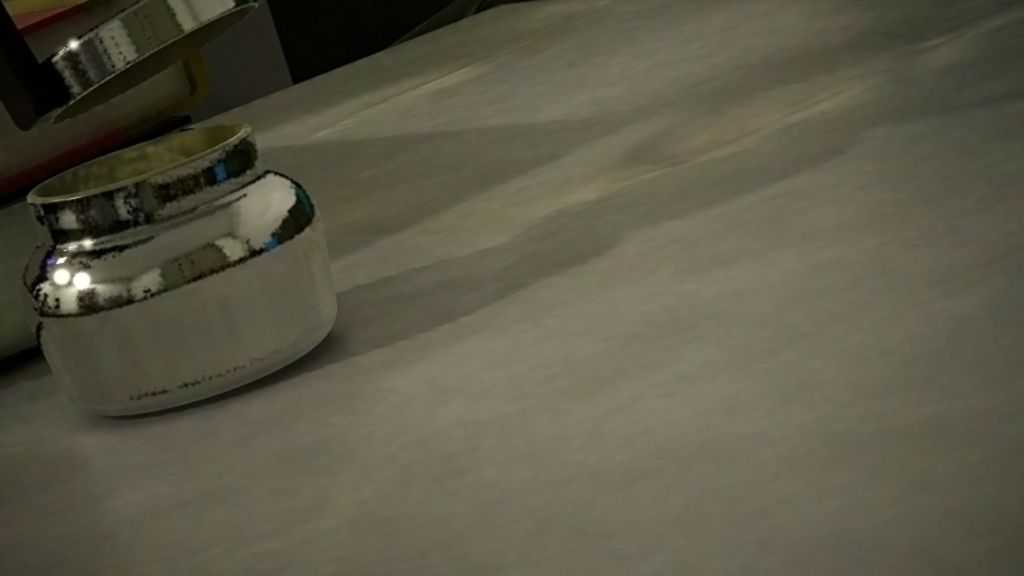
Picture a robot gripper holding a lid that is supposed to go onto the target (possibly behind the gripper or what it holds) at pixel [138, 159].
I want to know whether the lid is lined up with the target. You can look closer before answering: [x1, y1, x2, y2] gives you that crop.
[0, 0, 550, 550]
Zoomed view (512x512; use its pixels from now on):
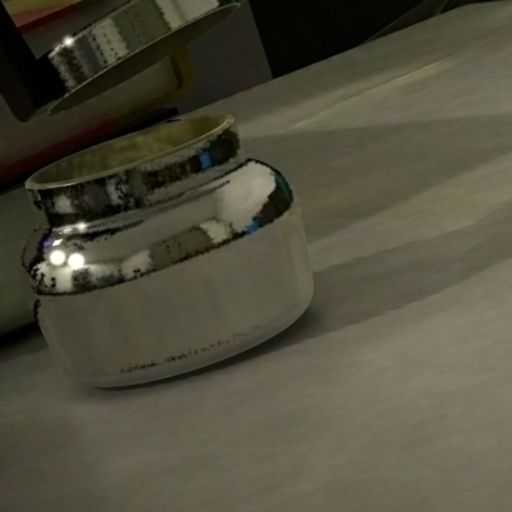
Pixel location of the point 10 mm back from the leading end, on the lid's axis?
[125, 29]
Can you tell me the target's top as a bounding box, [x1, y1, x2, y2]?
[24, 112, 232, 185]
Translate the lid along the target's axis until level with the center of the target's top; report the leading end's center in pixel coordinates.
[166, 129]
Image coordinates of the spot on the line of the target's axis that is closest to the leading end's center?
[105, 77]
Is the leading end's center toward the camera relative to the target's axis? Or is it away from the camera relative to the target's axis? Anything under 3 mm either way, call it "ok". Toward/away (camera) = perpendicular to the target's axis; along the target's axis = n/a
Away
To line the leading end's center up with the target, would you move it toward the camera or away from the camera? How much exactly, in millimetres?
14.1 mm toward
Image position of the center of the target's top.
[128, 148]
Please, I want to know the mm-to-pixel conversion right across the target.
3.6
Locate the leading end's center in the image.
[143, 59]
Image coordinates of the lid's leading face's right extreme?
[240, 4]
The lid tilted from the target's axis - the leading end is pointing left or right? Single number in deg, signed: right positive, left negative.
+12.1
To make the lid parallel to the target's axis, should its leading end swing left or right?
Left
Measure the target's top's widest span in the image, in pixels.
219
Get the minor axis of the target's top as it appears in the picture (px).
30
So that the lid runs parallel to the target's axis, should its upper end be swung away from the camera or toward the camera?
Toward
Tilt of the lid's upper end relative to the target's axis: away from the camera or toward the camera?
Away
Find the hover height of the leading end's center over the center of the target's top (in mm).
20.9
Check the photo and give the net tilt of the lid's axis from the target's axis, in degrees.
16.5
